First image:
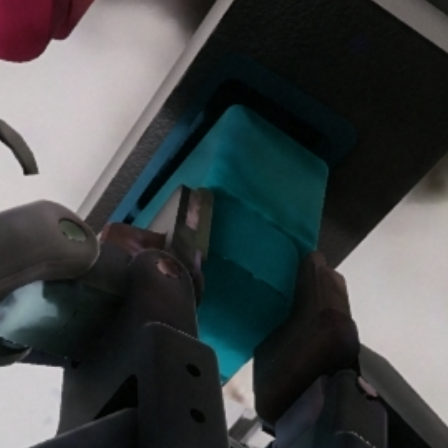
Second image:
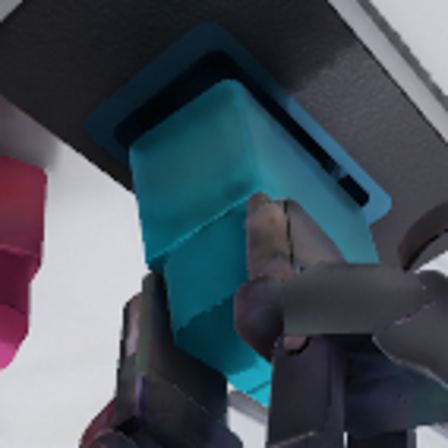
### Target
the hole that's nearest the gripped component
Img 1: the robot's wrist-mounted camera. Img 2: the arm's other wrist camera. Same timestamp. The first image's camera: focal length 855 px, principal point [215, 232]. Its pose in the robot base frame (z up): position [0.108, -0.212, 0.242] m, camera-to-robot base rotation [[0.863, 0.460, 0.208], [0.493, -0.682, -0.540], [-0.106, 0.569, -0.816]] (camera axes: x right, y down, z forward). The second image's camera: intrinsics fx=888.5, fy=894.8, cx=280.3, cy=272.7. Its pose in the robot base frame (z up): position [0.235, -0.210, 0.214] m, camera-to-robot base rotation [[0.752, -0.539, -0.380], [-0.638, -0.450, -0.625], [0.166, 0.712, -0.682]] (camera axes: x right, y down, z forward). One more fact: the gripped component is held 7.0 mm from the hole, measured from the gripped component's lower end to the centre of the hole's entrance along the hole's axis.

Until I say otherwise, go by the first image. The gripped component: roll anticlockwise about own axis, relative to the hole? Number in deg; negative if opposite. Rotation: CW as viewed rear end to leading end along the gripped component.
-3
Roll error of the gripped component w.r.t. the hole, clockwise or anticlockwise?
clockwise
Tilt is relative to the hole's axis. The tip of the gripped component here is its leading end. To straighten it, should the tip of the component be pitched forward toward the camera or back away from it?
The tip should be pitched back away from the camera.
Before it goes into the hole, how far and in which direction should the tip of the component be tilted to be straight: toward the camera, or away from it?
3° away from the camera
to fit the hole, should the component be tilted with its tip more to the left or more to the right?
left
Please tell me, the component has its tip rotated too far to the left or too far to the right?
Too far to the right.
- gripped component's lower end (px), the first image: [217, 208]
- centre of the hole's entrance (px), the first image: [217, 195]
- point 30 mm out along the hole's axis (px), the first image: [205, 256]
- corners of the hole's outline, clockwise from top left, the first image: [228, 72], [338, 143], [207, 297], [108, 241]
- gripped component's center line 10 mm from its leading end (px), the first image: [211, 229]
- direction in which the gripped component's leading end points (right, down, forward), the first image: [0.17, -0.60, 0.78]
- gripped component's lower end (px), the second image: [254, 183]
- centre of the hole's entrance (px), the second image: [249, 168]
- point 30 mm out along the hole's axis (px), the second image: [267, 248]
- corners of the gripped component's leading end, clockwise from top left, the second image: [121, 149], [230, 72], [368, 213], [273, 270]
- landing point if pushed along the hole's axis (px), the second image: [250, 166]
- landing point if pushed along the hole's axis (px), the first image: [219, 195]
